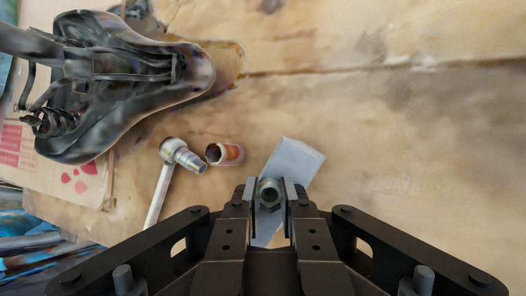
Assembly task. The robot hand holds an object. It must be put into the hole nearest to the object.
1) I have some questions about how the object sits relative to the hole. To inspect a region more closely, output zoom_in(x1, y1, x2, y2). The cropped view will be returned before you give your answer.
zoom_in(230, 130, 330, 230)
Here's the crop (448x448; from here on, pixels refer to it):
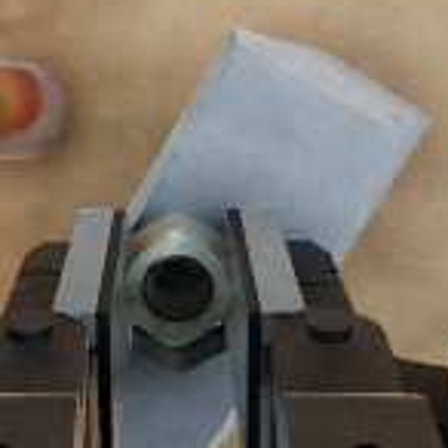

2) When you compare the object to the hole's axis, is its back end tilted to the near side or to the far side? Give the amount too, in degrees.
Near side, 3°

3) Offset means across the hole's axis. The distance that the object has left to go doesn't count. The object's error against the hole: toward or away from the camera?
Toward

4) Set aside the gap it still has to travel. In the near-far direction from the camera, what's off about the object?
It's too near the camera.

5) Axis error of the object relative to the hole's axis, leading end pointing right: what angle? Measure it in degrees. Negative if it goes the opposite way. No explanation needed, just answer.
0
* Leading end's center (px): x=176, y=264
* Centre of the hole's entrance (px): x=180, y=320
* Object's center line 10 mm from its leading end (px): x=177, y=288
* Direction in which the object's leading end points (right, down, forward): [0.02, -0.16, 0.99]
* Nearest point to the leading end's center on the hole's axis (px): x=180, y=332
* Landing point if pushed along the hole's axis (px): x=176, y=254
